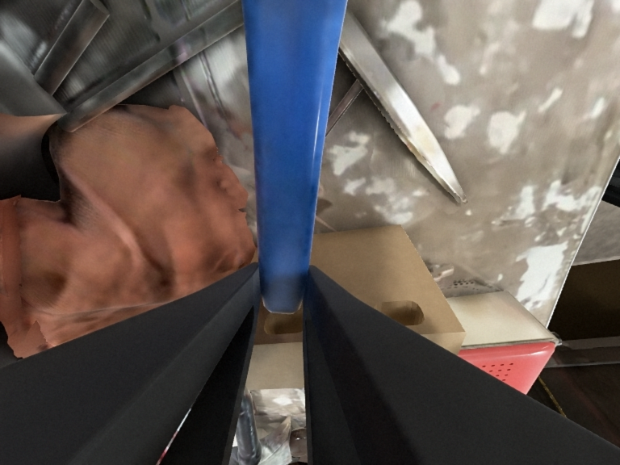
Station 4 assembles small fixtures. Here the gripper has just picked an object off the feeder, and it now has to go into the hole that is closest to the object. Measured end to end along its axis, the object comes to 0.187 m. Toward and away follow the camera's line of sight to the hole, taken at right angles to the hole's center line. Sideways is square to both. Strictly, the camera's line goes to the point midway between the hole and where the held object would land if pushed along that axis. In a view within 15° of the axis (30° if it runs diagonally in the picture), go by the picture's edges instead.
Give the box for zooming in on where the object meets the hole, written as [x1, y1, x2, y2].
[220, 160, 400, 340]
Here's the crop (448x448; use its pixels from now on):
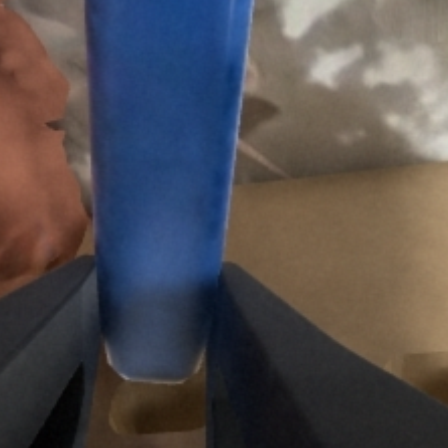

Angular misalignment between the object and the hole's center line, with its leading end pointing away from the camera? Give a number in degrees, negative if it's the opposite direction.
+13

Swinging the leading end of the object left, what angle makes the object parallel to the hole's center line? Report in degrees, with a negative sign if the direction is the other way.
-11
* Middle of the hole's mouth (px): (163,401)
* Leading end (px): (154,369)
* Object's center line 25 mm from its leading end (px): (159,267)
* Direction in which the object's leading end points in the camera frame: [-0.11, 0.75, 0.65]
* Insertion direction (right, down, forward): [0.16, 0.82, 0.55]

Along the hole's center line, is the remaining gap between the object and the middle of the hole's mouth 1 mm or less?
No
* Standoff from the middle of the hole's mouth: 8.7 mm
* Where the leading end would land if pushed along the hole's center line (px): (166,402)
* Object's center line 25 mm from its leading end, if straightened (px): (113,251)
